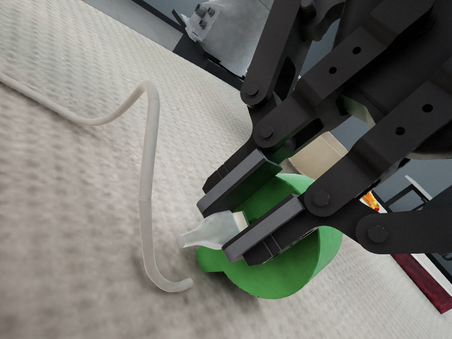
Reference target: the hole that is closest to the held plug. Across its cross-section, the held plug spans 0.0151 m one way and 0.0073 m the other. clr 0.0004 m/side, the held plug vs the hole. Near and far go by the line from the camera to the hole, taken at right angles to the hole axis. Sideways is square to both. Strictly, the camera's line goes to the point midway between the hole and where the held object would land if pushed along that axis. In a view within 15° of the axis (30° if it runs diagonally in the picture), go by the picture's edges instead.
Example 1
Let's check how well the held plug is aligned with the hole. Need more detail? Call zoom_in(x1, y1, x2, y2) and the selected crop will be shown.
zoom_in(150, 170, 300, 320)
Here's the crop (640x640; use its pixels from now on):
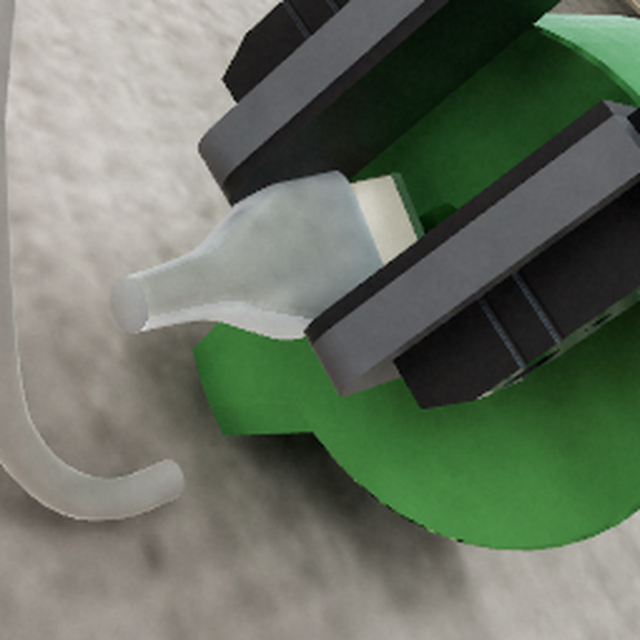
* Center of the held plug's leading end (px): (410, 225)
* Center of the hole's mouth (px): (456, 275)
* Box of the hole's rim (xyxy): [409, 204, 506, 348]
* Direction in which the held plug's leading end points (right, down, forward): [0.60, 0.00, 0.80]
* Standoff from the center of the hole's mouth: 2 mm
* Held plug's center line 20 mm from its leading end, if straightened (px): (306, 252)
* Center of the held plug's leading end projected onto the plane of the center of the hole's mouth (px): (420, 222)
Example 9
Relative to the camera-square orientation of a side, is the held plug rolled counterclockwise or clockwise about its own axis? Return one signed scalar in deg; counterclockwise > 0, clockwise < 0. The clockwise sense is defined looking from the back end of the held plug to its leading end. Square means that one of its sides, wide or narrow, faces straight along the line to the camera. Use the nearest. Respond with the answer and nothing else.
8
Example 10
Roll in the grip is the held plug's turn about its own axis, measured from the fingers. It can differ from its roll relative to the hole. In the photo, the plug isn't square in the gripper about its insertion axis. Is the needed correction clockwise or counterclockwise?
Counterclockwise
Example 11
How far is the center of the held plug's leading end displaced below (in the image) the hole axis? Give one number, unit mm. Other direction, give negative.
-7
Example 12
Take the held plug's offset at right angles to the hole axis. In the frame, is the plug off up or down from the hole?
up
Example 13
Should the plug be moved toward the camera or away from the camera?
toward the camera
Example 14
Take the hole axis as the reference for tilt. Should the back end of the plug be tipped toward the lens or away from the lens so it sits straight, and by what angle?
Toward the lens, 2°
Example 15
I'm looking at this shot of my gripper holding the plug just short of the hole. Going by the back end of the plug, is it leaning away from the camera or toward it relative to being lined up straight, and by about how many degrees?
Away from the camera, 2°
